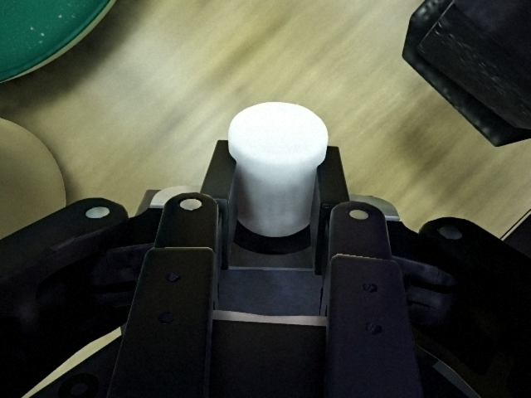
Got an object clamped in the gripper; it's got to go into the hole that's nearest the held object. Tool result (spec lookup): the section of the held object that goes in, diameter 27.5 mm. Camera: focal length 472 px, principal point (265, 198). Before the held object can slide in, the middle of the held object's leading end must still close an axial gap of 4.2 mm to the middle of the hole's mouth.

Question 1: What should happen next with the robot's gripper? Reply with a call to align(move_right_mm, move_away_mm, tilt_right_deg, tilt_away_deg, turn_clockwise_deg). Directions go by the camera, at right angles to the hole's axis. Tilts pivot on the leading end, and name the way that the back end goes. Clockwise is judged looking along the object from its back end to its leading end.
align(-0.2, -4.6, 0, 16, 0)

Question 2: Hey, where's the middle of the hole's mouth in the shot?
(272, 227)

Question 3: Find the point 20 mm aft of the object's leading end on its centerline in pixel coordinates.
(276, 161)

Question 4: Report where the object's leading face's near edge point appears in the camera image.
(272, 240)

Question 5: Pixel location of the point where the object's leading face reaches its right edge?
(314, 211)

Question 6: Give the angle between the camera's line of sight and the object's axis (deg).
44 deg

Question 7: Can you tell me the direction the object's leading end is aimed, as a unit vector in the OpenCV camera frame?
[-0.02, 0.71, 0.70]

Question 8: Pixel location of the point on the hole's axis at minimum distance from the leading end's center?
(273, 216)

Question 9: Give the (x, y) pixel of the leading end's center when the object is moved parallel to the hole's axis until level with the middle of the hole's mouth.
(273, 220)
